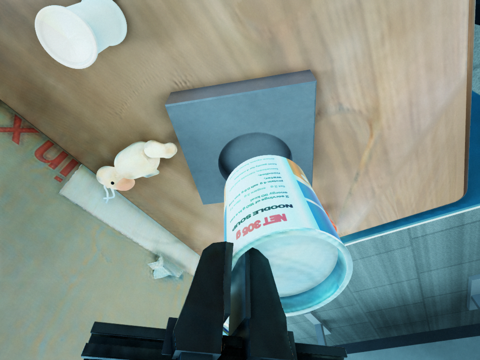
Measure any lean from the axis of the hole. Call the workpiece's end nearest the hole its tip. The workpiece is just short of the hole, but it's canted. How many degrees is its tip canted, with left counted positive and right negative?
+4°
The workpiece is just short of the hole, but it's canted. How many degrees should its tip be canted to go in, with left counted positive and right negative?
-4°
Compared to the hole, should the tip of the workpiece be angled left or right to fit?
Right.
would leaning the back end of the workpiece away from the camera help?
yes
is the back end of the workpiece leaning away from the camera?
no
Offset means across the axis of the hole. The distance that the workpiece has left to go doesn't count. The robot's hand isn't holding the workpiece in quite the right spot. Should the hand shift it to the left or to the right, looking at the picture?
It should shift it to the left.
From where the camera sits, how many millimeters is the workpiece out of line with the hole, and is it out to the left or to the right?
6 mm, to the right
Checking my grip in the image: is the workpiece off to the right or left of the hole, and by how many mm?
Right, 6 mm
